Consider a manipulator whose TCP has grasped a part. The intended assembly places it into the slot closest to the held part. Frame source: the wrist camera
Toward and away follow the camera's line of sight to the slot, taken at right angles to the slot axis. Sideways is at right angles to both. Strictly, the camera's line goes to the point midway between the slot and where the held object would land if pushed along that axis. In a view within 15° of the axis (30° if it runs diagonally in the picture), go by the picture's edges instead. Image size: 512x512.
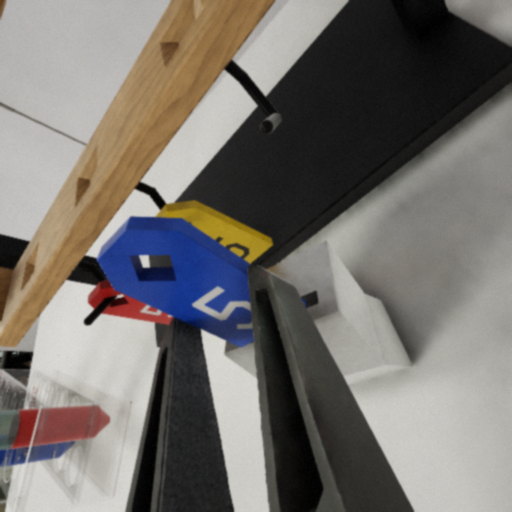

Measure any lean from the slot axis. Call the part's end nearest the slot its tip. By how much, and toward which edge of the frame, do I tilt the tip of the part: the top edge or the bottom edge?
10.2° toward the bottom edge
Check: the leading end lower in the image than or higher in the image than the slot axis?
Lower
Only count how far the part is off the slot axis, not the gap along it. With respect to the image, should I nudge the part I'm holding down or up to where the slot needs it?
up
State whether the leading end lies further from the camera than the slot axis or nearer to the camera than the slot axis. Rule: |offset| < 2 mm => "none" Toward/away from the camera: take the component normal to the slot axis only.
Nearer
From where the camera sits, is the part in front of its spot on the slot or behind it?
in front
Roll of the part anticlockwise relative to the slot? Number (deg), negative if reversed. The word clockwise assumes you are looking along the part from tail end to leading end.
0.9
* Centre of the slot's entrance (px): (280, 311)
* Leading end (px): (271, 325)
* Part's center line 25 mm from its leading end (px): (216, 294)
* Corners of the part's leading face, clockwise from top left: (241, 335), (305, 300), (308, 313), (241, 348)
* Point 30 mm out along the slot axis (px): (229, 262)
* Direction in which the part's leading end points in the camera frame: [0.69, 0.48, 0.54]
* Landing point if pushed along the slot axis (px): (280, 333)
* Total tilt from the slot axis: 10.2°
